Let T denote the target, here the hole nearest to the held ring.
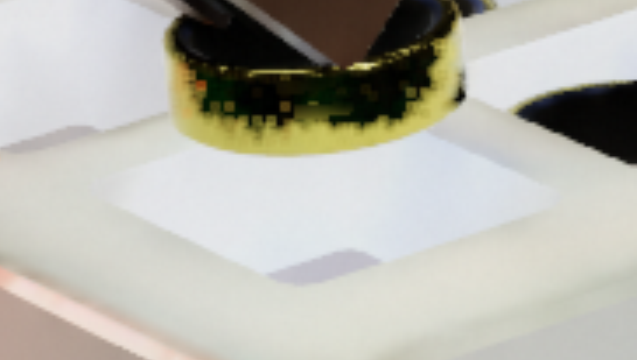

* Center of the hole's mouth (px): (324, 192)
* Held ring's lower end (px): (319, 108)
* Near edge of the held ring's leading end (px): (319, 159)
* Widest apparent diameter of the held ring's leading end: 300 px
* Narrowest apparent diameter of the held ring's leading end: 99 px
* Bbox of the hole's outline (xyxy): [80, 101, 570, 288]
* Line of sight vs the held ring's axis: 71°
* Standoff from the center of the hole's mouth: 7 mm
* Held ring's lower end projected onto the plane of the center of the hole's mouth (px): (320, 192)

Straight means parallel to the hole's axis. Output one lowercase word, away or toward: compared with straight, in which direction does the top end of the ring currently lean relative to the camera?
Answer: away

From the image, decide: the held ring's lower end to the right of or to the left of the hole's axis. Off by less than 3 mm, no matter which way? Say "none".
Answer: none

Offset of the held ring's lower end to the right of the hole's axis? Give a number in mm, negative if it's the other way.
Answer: 0

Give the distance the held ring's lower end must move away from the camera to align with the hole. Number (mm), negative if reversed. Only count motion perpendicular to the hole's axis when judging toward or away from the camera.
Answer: 0
